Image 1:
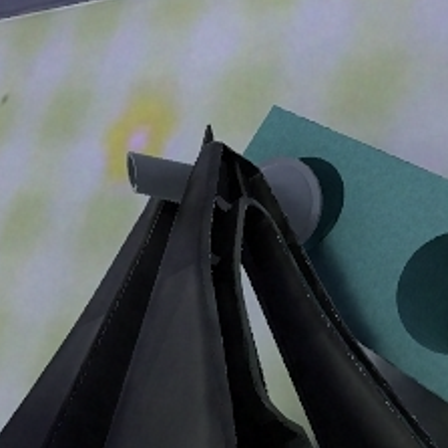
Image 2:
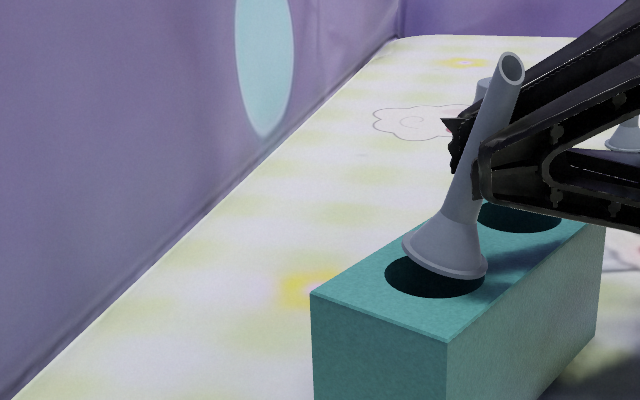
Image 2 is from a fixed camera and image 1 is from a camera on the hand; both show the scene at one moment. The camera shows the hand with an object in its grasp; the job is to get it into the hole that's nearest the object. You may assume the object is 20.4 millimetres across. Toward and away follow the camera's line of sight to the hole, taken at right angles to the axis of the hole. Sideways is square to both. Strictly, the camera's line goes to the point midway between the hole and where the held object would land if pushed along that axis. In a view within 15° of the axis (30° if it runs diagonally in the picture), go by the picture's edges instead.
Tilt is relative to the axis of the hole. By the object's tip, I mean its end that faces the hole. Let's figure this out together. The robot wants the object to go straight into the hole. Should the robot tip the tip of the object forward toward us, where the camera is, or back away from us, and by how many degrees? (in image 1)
Forward toward us, 11 degrees.
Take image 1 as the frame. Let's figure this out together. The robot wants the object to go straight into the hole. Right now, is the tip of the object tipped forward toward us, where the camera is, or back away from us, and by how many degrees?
Back away from us, 11 degrees.
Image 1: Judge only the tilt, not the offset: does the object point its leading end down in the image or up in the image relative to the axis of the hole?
Up
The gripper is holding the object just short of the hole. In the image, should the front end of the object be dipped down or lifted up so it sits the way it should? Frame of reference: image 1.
down
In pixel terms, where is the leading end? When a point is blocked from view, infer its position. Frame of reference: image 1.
[280, 204]
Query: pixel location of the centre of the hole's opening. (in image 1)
[297, 204]
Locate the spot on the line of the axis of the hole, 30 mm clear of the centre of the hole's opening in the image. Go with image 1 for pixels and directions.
[216, 142]
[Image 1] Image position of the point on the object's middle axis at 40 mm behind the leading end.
[154, 177]
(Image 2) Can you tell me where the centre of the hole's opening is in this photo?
[434, 274]
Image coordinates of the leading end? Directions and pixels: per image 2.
[443, 255]
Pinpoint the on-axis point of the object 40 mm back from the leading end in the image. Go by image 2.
[502, 93]
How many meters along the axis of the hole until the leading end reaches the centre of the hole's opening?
0.0053 m
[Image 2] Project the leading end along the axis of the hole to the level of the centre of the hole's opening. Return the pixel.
[443, 276]
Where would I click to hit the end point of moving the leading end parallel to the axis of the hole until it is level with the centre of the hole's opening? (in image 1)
[292, 214]
